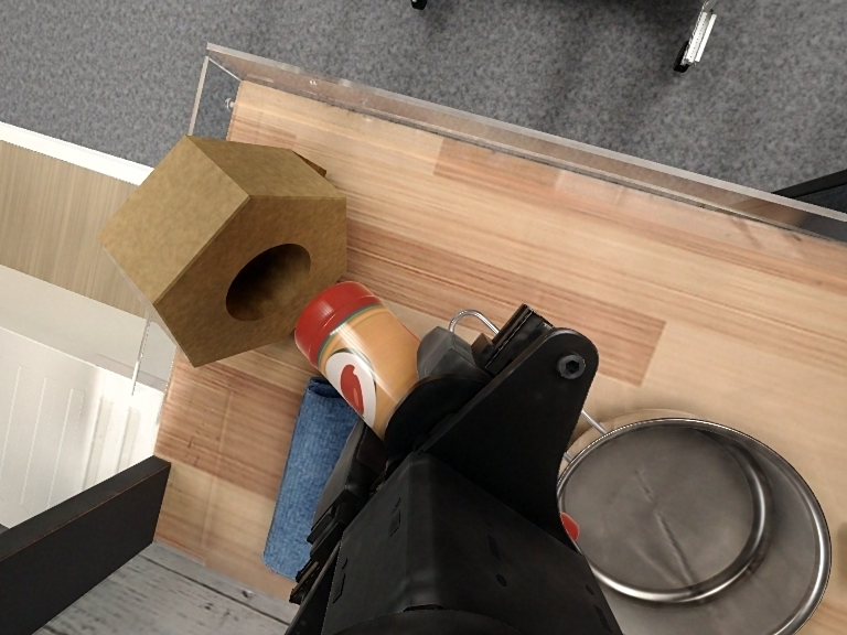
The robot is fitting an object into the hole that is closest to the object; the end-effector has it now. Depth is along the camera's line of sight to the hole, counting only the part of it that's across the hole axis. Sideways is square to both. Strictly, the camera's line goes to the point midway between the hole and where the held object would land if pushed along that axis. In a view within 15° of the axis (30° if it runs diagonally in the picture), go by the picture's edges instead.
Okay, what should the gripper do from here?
Tilt the object's rear end 5° further from the camera, pivoting on its leading end. Shift the object 7.4 mm toward the bottom of the picture and 9.2 mm nearer to the camera. Then slide it straight in.
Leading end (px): [328, 312]
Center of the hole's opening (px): [271, 283]
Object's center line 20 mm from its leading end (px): [361, 346]
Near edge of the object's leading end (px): [312, 295]
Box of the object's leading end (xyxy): [292, 279, 361, 344]
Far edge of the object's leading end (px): [342, 327]
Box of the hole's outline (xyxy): [225, 243, 310, 321]
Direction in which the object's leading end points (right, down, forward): [-0.69, -0.62, 0.38]
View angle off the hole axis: 57°
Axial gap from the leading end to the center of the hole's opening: 20.4 mm
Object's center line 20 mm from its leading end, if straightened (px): [363, 347]
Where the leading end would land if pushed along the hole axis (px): [295, 280]
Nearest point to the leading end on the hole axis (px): [305, 318]
